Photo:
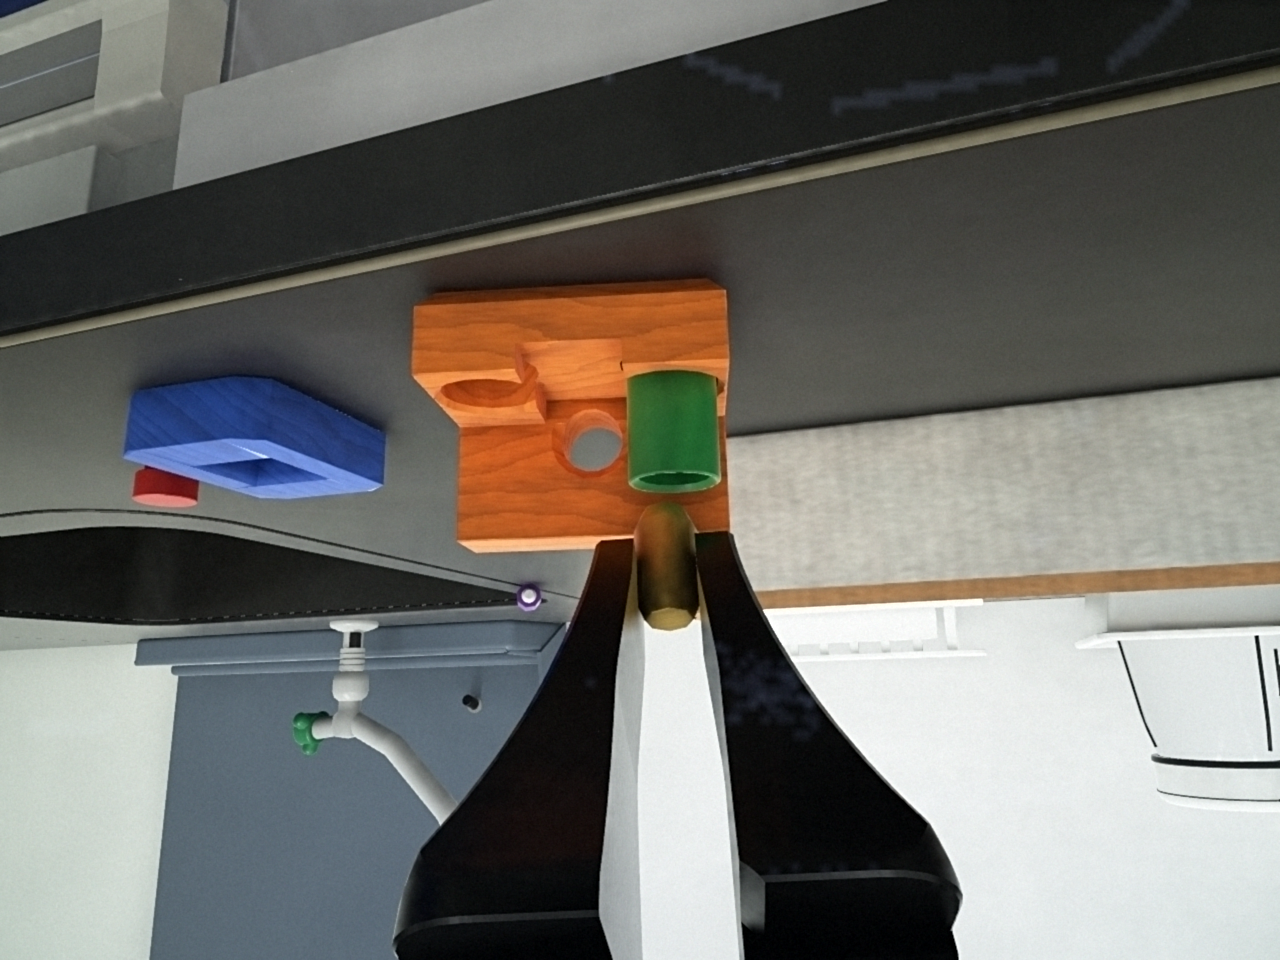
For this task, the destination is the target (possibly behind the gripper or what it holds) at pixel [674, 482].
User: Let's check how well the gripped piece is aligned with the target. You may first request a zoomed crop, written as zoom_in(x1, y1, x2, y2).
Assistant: zoom_in(530, 450, 810, 730)
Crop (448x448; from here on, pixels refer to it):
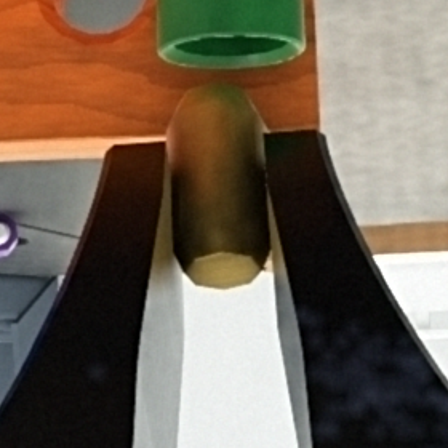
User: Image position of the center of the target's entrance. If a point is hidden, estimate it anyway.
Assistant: (231, 52)
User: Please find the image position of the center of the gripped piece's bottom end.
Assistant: (214, 102)
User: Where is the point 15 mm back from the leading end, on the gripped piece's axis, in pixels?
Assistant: (220, 210)
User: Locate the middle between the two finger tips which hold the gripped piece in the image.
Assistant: (220, 196)
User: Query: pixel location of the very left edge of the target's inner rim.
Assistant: (168, 54)
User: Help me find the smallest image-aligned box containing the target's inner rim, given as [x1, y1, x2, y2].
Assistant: [168, 37, 293, 66]
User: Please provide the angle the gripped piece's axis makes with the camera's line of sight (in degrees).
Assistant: 54°
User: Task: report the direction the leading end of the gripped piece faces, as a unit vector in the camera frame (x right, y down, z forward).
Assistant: [-0.02, -0.79, 0.61]
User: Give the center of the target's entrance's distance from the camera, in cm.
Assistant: 16.6 cm
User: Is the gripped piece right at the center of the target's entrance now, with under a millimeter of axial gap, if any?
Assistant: no
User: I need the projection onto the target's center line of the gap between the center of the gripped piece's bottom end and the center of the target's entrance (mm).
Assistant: 6.5 mm
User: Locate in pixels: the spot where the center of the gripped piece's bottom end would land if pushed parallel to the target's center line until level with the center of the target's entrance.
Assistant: (213, 49)
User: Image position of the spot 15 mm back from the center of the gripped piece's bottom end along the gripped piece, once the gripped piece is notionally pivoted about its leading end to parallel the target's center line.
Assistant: (218, 227)
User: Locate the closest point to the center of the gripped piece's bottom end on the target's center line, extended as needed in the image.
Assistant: (233, 104)
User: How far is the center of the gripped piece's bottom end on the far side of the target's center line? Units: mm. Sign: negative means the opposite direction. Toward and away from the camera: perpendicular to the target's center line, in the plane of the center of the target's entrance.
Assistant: -1.6
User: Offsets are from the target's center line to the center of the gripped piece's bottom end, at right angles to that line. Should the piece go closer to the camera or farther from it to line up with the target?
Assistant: Farther
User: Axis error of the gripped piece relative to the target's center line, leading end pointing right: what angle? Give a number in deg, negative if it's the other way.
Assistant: -1
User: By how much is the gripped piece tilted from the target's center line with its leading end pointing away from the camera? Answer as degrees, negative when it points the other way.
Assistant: 24
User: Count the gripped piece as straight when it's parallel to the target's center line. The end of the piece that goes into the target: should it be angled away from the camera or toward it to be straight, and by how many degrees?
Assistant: Toward the camera, 24°
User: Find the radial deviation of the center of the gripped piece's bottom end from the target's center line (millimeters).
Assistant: 2.7 mm
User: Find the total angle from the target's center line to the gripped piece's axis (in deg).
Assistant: 24°
